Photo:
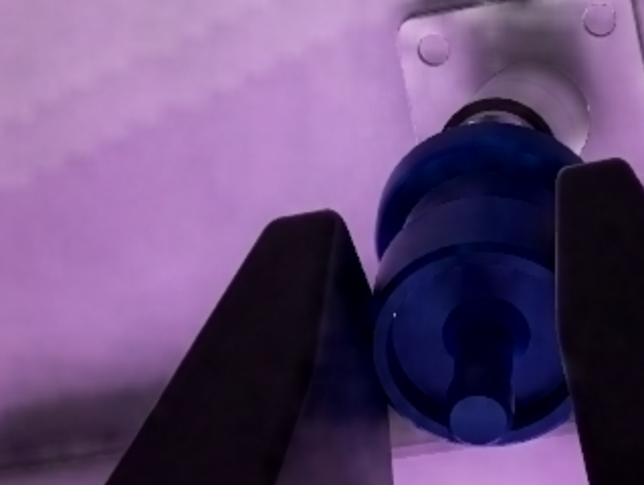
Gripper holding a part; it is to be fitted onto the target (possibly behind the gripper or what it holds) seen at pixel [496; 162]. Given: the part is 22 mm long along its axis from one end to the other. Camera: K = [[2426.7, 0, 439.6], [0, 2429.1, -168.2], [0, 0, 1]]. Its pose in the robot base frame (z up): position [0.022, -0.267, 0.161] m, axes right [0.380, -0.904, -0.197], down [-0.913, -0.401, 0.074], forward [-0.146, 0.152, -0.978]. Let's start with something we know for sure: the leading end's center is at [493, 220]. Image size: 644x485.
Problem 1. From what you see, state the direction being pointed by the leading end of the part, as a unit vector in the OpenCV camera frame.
[0.06, -0.34, 0.94]
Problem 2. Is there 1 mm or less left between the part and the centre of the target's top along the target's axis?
No
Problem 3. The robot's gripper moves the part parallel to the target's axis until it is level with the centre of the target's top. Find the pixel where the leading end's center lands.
[515, 192]
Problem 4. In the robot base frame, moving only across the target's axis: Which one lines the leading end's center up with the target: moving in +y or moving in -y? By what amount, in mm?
+y, 1.9 mm
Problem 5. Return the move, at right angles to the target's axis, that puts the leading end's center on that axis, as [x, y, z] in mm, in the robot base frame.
[1.3, 1.9, 0.0]
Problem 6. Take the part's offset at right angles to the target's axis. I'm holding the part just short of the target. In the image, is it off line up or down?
down
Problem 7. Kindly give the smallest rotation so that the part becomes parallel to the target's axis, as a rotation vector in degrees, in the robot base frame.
[-13, 11, 0]
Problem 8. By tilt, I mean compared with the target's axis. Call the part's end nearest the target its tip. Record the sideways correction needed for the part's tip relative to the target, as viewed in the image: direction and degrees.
Right, 8°
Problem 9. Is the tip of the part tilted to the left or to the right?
The tip is tilted to the left.
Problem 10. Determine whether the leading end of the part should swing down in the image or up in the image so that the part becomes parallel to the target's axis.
Down
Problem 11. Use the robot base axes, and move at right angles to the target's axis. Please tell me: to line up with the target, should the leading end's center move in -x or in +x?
+x
